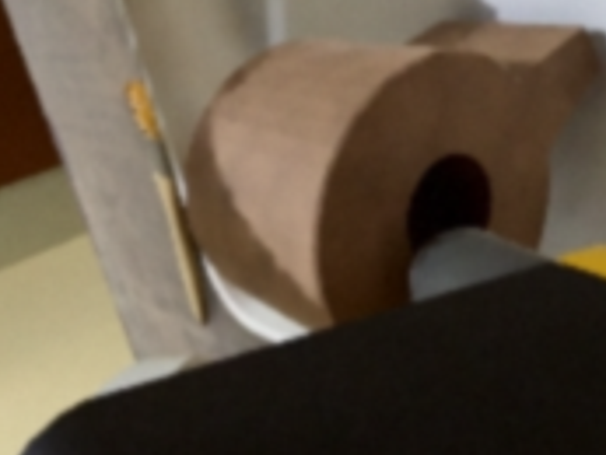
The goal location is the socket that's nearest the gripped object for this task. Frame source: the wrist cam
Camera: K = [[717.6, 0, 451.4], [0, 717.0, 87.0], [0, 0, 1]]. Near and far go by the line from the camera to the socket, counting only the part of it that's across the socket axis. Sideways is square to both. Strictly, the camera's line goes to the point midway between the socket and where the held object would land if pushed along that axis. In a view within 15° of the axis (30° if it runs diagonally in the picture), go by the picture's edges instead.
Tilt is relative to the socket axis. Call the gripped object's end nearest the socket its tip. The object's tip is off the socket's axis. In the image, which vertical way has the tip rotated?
Up
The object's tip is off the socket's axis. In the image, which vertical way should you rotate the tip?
Down
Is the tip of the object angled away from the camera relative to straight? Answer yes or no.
yes
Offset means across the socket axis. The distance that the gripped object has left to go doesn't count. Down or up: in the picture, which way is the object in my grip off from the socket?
down
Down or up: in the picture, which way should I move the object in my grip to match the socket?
up
